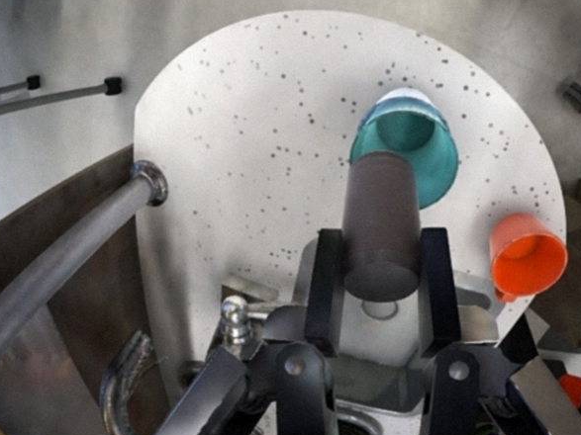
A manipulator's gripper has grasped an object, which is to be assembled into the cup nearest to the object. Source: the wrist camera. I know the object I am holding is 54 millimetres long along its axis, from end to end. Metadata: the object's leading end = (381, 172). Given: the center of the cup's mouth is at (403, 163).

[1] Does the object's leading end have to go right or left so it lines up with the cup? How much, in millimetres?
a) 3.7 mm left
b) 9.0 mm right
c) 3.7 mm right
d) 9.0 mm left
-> b
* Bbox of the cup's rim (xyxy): [352, 113, 455, 209]
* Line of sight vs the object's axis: 39.9°
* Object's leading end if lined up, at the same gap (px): (403, 172)
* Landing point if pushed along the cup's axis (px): (383, 164)
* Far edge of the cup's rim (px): (397, 209)
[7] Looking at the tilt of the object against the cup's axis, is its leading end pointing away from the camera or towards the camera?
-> Towards
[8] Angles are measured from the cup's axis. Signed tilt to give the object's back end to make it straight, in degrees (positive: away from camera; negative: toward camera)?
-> -16.7°
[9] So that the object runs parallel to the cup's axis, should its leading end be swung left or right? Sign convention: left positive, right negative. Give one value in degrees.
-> -5.6
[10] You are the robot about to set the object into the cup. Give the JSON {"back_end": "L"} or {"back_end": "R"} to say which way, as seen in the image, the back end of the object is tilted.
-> {"back_end": "R"}
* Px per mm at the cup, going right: 2.3
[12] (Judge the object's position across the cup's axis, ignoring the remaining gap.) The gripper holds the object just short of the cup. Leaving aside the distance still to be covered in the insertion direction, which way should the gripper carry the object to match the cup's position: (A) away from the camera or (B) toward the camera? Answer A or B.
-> B
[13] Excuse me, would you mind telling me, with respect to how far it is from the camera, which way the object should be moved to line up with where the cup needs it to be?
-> Nearer the camera
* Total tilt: 17.6°
